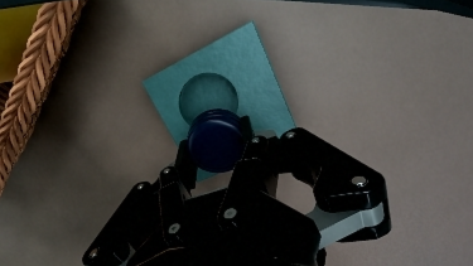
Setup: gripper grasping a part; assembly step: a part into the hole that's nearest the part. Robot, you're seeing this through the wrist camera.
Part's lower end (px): (217,135)
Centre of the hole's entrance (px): (208,103)
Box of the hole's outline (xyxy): [178, 72, 238, 132]
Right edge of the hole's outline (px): (238,104)
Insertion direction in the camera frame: [0.10, -0.35, 0.93]
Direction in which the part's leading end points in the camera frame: [0.08, -0.53, 0.85]
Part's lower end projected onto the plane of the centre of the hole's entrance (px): (217,131)

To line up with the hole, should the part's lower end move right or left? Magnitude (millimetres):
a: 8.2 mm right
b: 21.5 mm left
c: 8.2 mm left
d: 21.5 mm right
c

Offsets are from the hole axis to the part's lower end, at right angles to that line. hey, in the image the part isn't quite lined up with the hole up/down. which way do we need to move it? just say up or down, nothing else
up

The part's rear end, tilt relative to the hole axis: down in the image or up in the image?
Down

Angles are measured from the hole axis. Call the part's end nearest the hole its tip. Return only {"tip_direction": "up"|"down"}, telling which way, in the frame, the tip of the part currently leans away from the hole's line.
{"tip_direction": "up"}
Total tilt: 11°
